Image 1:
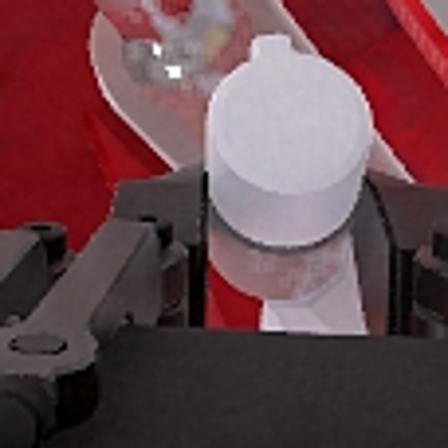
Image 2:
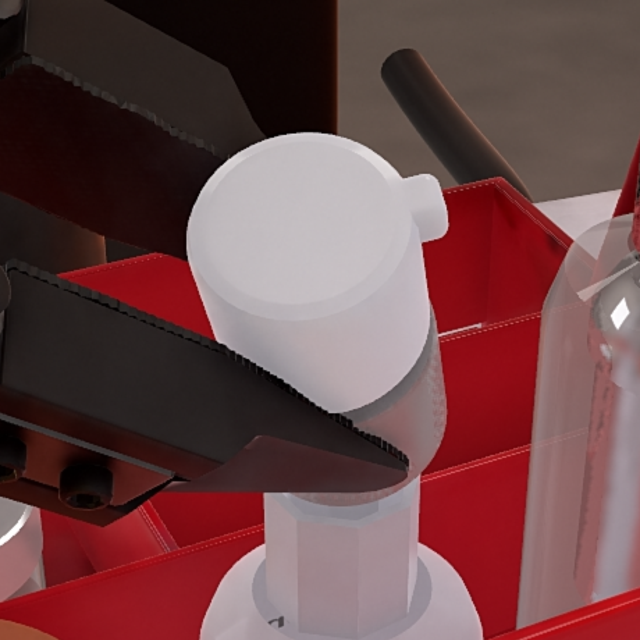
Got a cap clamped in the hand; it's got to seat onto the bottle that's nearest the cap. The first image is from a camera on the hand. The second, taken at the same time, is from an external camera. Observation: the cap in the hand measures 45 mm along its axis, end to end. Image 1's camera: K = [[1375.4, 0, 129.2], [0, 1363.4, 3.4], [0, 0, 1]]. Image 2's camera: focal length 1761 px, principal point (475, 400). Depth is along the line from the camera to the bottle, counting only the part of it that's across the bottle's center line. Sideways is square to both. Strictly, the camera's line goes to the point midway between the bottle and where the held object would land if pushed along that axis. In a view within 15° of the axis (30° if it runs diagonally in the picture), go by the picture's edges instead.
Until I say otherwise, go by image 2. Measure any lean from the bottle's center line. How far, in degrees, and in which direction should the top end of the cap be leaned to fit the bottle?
6° to the right

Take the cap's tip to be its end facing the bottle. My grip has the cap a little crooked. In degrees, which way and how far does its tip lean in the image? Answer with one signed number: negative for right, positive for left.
-6°

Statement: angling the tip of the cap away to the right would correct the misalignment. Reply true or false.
false

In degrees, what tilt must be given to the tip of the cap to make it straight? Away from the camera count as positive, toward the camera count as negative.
-27°

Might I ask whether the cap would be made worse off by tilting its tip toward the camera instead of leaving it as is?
No

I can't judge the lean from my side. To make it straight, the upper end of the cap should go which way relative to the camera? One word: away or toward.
away
